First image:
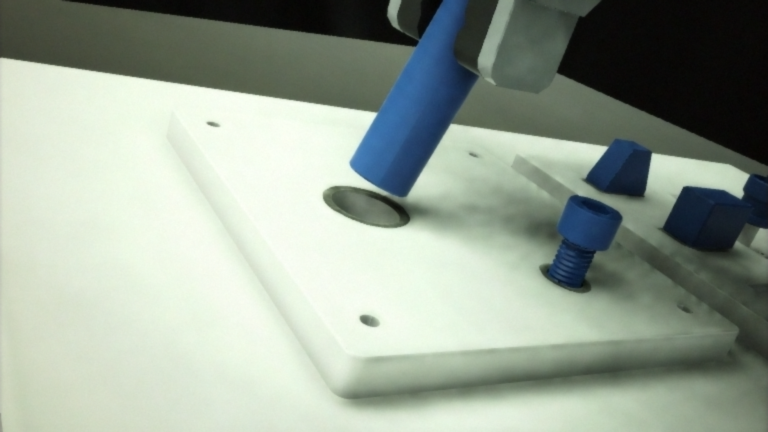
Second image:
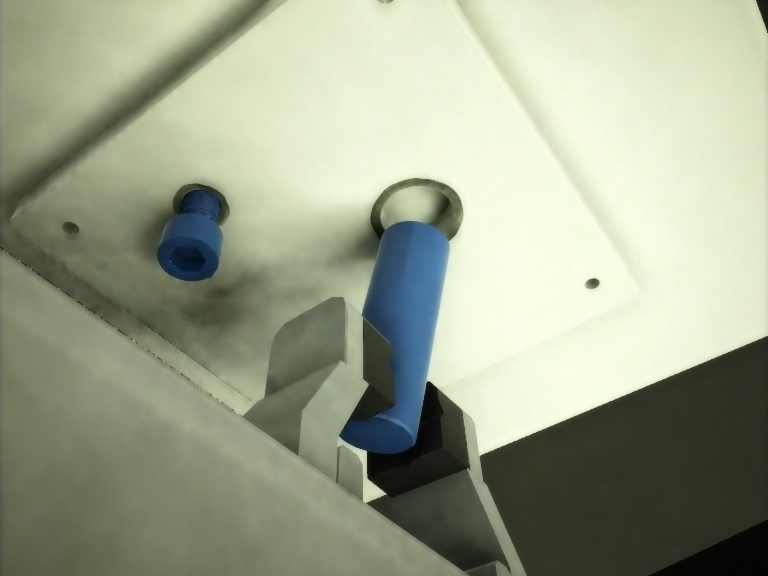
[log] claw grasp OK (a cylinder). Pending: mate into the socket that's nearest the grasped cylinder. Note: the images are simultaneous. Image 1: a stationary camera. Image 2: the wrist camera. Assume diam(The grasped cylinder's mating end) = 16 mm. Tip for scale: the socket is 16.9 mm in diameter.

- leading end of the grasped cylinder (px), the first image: (377, 180)
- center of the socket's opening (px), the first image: (366, 206)
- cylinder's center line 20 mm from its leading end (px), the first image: (420, 107)
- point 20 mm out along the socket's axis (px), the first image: (391, 128)
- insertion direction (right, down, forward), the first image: [-0.29, 0.88, 0.37]
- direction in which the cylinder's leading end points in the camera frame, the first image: [-0.50, 0.84, 0.20]
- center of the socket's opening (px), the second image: (417, 216)
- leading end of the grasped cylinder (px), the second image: (415, 244)
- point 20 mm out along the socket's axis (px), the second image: (423, 273)
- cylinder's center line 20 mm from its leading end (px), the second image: (401, 313)
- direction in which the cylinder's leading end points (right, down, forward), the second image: [0.18, -0.77, 0.61]
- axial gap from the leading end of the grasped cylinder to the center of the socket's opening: 5.7 mm
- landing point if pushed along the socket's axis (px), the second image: (414, 228)
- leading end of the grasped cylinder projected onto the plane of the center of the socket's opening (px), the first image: (370, 201)
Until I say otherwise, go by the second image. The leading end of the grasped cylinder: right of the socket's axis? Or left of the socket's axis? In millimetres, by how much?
left, 0.9 mm
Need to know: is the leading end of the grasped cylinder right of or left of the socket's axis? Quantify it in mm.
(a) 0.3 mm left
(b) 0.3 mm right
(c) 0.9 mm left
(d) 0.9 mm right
c
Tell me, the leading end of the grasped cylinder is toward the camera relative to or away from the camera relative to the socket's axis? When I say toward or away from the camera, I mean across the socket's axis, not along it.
away
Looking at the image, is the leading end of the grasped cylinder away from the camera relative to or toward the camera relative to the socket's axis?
away
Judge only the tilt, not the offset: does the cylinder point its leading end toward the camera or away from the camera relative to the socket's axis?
toward
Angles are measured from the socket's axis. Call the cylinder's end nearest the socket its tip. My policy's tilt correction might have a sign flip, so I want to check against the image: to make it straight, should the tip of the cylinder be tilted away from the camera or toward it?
The tip should be tilted away from the camera.
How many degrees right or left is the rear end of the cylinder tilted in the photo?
13.1° left.
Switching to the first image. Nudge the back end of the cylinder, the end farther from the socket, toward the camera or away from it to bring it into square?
Toward the camera
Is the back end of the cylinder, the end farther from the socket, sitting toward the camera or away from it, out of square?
Away from it
